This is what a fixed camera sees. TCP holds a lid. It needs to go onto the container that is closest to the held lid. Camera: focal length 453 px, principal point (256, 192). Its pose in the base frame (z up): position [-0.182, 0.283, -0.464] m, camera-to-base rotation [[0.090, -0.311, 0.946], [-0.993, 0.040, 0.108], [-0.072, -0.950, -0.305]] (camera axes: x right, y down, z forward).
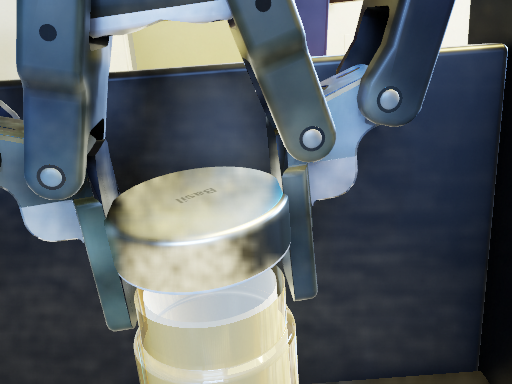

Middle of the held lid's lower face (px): (204, 243)
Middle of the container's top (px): (214, 321)
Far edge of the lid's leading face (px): (200, 208)
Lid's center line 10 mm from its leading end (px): (198, 207)
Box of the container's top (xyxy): [135, 283, 291, 374]
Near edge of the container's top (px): (220, 373)
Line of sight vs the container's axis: 57°
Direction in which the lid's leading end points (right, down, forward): [0.10, 0.92, 0.38]
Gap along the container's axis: 23.2 mm
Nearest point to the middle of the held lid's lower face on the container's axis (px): (205, 242)
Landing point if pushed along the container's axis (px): (213, 322)
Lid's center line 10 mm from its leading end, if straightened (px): (199, 206)
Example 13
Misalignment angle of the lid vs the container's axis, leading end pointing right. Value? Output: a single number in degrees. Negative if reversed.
2
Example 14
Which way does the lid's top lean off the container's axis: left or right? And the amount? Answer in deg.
Left, 2°
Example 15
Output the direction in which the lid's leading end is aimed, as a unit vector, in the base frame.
[0.08, -0.02, -1.00]
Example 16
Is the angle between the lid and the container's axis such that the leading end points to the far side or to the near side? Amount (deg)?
Far side, 4°
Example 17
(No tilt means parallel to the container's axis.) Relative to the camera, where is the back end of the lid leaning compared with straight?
Toward the camera
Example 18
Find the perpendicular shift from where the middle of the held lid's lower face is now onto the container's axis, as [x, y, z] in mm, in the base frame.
[0.5, -0.2, 0.0]
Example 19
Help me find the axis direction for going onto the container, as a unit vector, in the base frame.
[0.00, 0.00, -1.00]
